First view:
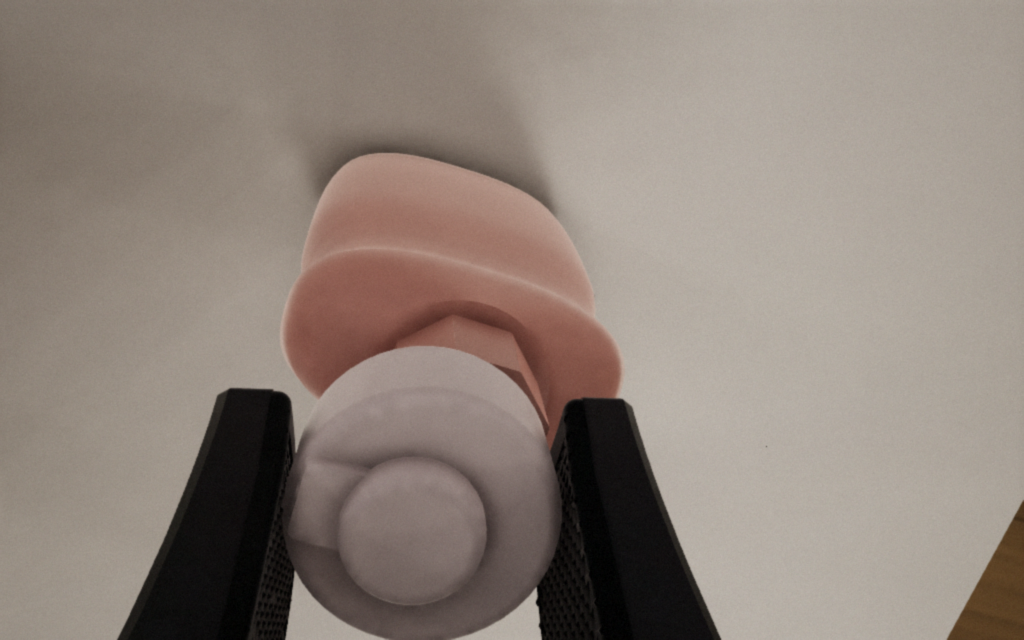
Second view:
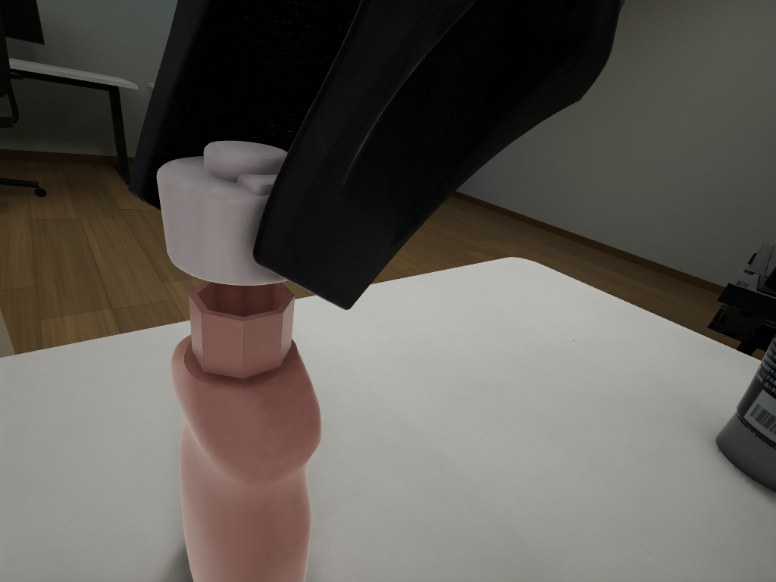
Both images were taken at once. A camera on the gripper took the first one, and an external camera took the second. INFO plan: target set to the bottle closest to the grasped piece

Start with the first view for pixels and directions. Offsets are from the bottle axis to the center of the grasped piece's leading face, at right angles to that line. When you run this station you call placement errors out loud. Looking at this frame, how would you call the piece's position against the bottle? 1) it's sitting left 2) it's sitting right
1

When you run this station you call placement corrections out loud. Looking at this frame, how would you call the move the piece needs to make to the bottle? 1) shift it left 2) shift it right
2

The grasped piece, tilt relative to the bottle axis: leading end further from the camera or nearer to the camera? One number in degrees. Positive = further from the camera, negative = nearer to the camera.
3.1

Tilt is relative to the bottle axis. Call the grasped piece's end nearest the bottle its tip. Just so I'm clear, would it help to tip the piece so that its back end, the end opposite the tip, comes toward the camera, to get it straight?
No

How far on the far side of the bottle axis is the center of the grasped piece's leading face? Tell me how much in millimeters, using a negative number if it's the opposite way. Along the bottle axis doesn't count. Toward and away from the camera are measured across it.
-2.6

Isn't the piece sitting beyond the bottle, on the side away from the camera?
No
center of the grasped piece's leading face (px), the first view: [424, 459]
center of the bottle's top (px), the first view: [462, 434]
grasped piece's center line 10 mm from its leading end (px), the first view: [423, 502]
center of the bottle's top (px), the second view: [243, 294]
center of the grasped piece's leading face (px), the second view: [249, 253]
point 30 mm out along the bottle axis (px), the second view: [245, 139]
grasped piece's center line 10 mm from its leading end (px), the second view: [247, 199]
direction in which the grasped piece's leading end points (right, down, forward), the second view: [-0.16, 0.86, 0.48]
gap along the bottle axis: 11.1 mm
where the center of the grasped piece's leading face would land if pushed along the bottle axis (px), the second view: [248, 306]
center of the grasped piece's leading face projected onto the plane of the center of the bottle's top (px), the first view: [425, 415]
